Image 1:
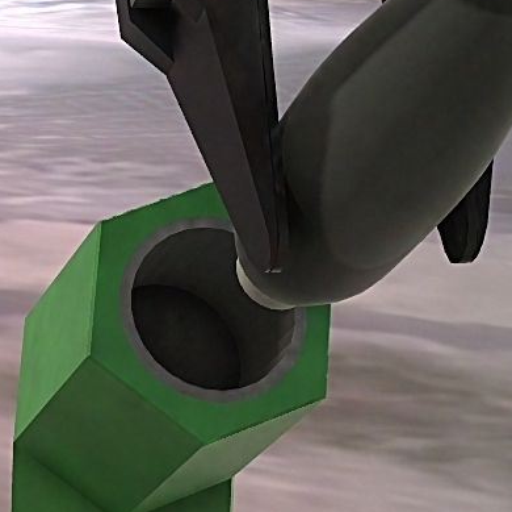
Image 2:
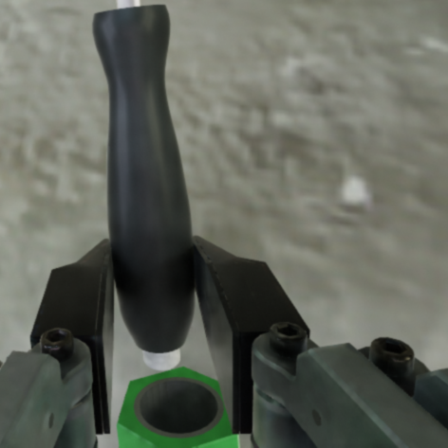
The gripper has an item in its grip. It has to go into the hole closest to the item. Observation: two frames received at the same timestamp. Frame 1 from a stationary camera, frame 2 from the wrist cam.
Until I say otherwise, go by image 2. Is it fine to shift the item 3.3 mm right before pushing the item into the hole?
Not yet. Swing the item's rear end 3° to the far side, pivoting on its leading end. Then make that move, and slide it straight in.
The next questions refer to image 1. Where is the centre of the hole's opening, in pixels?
[213, 308]
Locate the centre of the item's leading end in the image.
[274, 273]
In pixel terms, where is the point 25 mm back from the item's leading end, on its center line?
[340, 192]
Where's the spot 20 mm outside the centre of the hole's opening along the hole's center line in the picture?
[262, 256]
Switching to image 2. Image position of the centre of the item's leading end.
[162, 359]
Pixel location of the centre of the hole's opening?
[178, 404]
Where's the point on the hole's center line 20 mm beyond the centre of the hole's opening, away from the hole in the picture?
[172, 343]
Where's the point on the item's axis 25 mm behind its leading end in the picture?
[154, 281]
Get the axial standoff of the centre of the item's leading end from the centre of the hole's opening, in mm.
14.7
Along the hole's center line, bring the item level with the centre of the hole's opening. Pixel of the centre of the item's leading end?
[166, 404]
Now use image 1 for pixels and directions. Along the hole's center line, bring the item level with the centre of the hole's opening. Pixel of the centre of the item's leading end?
[237, 310]
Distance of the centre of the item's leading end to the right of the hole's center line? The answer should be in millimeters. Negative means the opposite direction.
3.4
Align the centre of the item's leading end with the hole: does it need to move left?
Yes
